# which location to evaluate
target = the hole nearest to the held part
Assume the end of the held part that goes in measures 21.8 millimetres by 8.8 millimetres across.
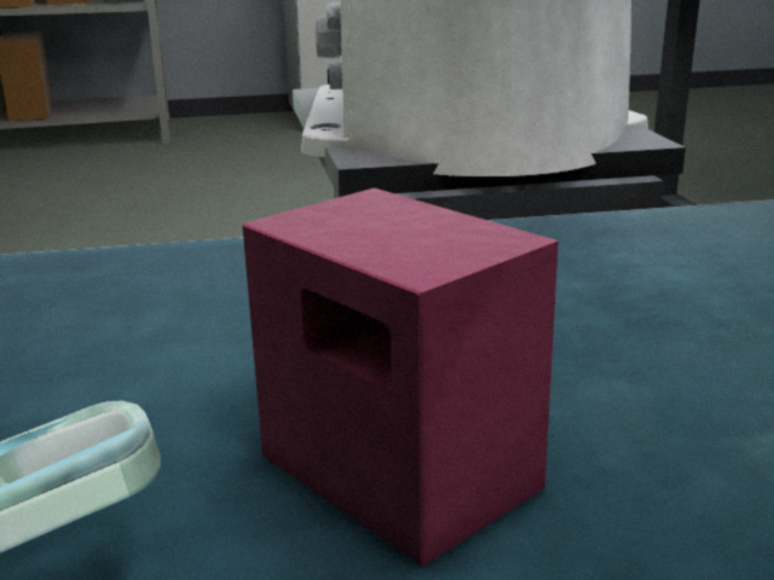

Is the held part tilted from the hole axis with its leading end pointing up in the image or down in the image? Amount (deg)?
0 degrees
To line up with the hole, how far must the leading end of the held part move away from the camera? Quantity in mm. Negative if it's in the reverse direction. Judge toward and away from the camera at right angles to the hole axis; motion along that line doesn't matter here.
-17
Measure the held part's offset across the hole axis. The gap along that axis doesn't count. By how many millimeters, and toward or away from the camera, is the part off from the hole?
17 mm away from the camera.
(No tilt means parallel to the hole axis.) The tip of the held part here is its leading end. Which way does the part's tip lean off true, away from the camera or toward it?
Toward
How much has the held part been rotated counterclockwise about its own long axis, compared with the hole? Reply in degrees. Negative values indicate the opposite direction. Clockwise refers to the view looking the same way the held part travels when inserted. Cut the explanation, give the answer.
1
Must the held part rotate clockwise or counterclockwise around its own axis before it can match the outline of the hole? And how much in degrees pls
Clockwise, 1 degree
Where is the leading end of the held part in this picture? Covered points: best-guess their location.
[152, 430]
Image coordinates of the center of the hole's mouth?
[344, 337]
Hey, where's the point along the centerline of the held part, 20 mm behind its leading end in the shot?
[43, 475]
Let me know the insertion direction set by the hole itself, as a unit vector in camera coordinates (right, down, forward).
[0.74, -0.27, 0.62]
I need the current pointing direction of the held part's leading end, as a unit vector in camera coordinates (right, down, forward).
[0.85, -0.33, 0.42]
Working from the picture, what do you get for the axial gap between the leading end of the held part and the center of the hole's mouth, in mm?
35 mm
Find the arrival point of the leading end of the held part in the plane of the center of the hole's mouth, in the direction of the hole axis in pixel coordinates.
[305, 368]
